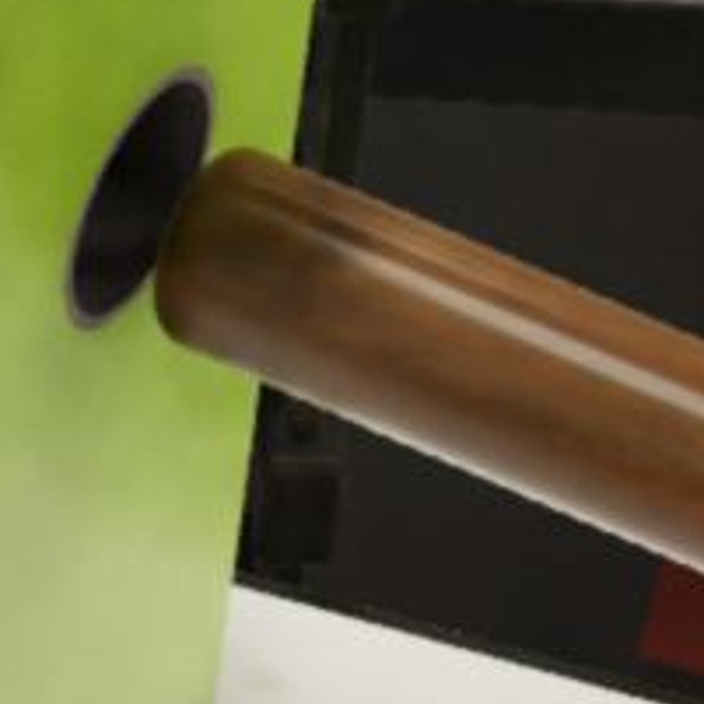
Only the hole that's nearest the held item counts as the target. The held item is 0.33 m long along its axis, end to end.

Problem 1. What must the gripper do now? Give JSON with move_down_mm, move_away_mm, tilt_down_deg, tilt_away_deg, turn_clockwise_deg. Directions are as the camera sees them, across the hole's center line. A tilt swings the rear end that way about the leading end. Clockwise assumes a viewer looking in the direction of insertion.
{"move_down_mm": -0.8, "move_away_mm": 0.3, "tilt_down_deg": 2, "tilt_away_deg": 3, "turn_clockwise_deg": 0}
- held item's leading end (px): (191, 235)
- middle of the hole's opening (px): (142, 198)
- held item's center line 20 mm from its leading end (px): (414, 333)
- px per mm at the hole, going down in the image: 12.8
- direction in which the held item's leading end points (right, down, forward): [-0.84, -0.36, 0.40]
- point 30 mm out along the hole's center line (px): (475, 361)
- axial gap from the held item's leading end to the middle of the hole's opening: 5 mm
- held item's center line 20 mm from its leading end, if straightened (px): (413, 344)
